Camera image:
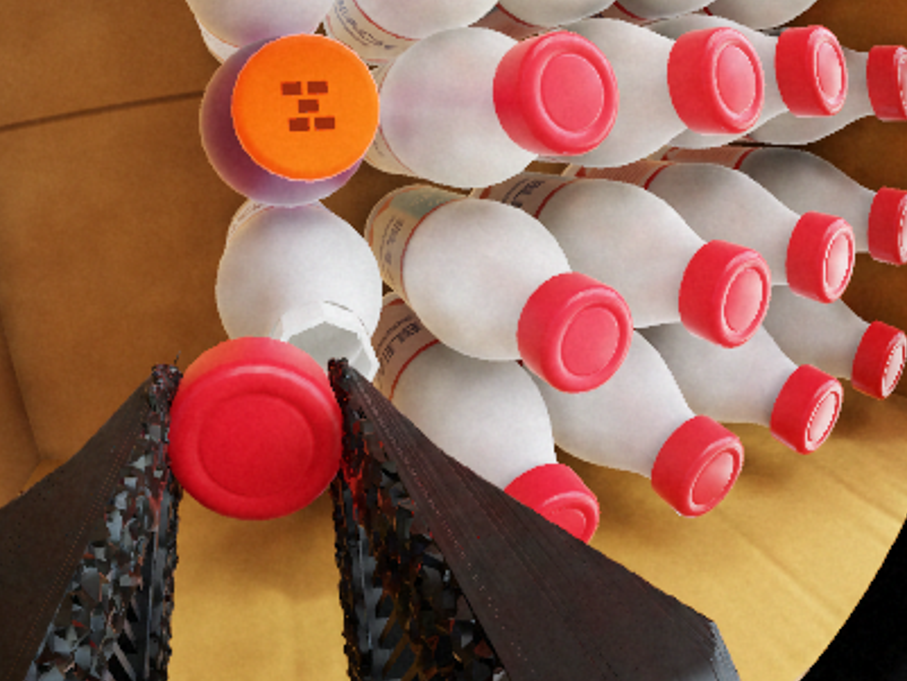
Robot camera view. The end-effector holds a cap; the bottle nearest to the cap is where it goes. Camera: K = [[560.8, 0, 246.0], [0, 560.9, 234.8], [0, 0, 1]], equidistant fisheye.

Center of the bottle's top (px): [324, 368]
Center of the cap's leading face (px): [254, 415]
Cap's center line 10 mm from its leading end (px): [255, 438]
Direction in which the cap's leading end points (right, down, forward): [0.00, -0.06, 1.00]
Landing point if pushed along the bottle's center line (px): [253, 369]
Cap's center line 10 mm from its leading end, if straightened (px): [255, 443]
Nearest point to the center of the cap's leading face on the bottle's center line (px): [338, 412]
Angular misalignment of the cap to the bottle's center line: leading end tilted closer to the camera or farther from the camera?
Farther
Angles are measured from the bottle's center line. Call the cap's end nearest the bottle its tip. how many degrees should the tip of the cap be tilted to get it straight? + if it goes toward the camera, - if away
+6°
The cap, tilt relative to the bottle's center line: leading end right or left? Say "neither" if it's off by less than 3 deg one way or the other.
neither
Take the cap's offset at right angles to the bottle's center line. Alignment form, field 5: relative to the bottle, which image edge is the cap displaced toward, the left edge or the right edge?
Left edge
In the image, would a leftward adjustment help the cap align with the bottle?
No
